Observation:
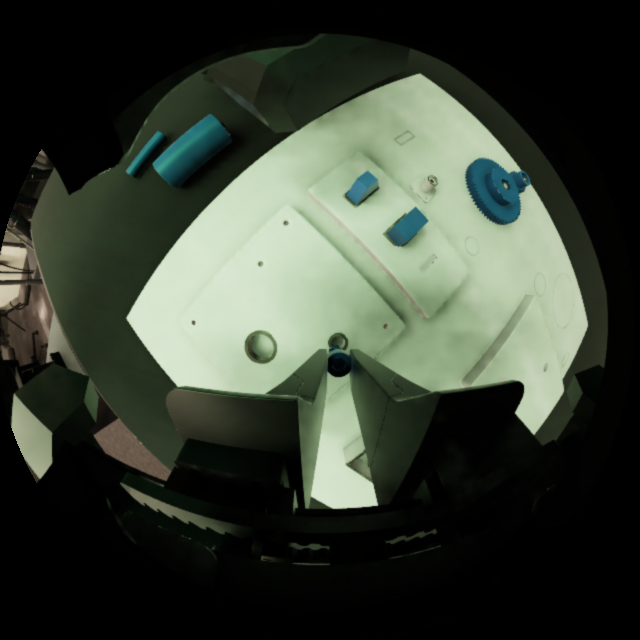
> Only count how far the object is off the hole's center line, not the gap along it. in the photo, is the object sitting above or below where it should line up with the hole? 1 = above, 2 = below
2

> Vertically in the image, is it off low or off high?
Low

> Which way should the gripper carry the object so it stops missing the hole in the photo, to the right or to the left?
It should carry it to the right.
